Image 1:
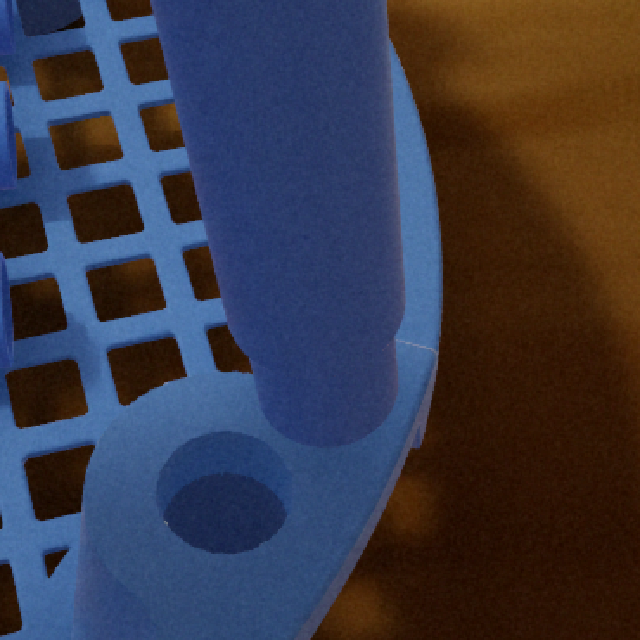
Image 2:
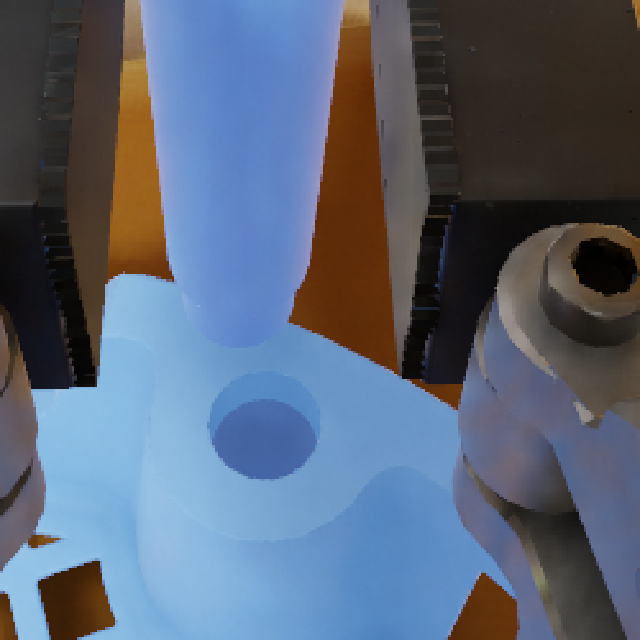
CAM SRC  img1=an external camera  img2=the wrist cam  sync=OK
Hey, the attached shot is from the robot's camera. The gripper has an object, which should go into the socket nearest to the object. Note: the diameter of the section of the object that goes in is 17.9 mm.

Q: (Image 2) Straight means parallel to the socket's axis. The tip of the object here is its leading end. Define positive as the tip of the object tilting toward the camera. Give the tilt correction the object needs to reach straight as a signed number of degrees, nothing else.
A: 8

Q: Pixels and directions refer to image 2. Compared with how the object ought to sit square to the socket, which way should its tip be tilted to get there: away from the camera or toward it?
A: Toward it

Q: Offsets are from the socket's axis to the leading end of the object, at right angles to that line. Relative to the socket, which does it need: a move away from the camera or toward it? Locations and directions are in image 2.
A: toward

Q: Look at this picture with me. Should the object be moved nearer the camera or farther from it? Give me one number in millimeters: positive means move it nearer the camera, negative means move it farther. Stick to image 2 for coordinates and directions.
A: +12.9 mm

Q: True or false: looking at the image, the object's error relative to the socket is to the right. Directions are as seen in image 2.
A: False
